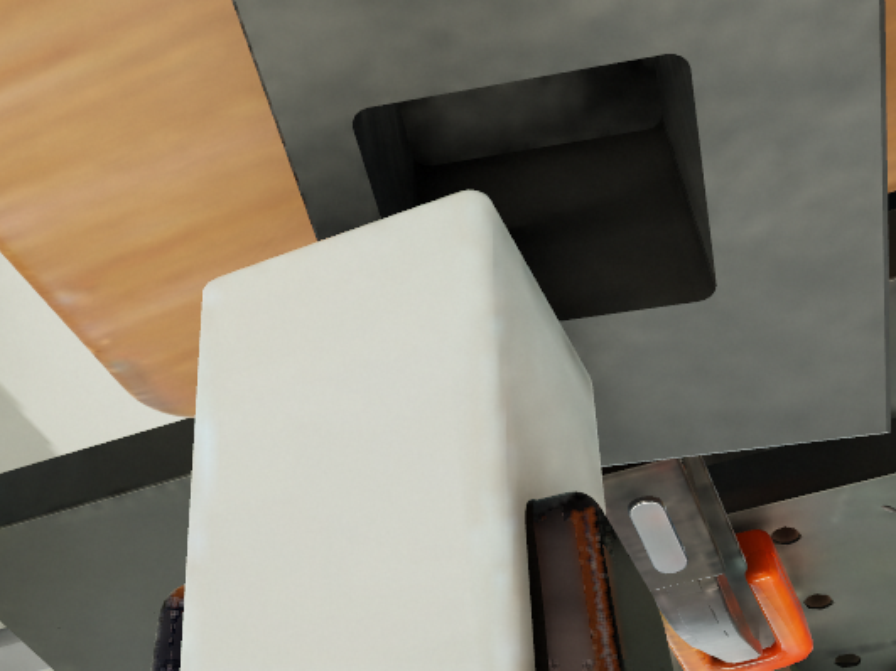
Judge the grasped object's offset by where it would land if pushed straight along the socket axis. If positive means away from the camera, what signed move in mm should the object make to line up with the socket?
-10.0 mm

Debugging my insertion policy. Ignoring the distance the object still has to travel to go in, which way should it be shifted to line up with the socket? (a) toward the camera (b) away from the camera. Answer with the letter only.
a

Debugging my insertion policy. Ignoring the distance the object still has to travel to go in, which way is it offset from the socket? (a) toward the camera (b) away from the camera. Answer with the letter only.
b

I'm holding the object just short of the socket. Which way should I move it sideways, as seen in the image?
Right.

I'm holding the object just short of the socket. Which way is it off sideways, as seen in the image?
Left.

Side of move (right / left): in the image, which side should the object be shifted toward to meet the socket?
Right

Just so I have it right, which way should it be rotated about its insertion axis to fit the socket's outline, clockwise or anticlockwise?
Clockwise

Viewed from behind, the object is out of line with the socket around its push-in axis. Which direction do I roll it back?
Clockwise

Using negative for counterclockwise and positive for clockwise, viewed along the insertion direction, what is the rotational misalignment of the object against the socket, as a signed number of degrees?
-12°
